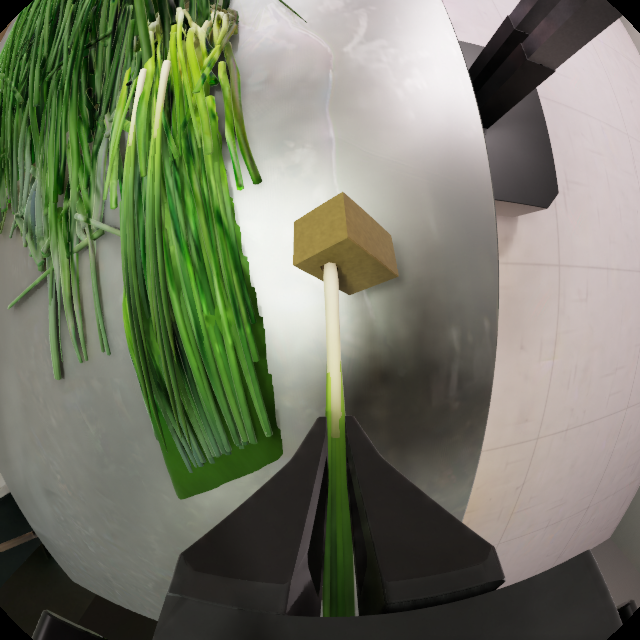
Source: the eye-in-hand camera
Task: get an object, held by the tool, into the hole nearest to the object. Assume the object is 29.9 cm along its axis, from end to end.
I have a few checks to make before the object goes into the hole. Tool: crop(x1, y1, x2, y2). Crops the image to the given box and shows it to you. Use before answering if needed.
crop(290, 230, 390, 330)
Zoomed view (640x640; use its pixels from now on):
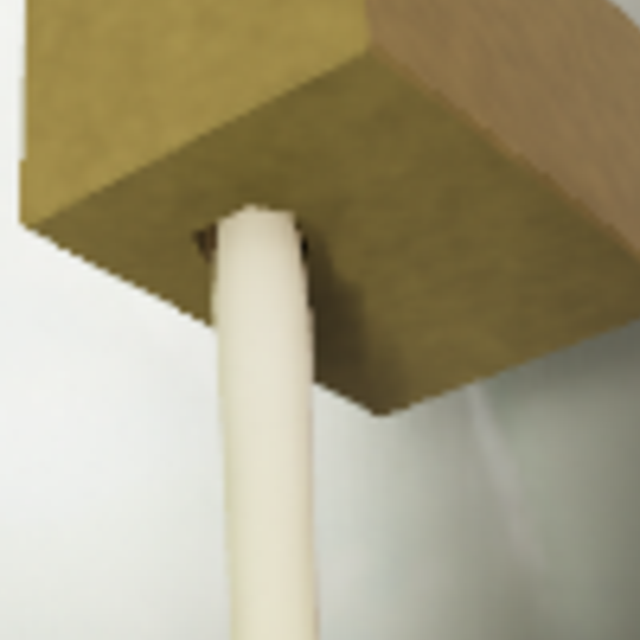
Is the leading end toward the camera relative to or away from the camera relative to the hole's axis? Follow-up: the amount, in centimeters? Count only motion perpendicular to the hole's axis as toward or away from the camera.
0.55 cm toward
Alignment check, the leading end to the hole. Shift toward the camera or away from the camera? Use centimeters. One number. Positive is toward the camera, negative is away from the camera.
-0.55
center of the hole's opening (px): [251, 243]
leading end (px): [258, 214]
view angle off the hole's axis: 58.4 deg
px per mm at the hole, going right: 13.3
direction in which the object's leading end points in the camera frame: [-0.02, -0.93, 0.38]
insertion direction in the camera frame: [-0.03, -0.93, 0.37]
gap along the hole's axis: 0.10 cm
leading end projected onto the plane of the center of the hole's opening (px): [257, 203]
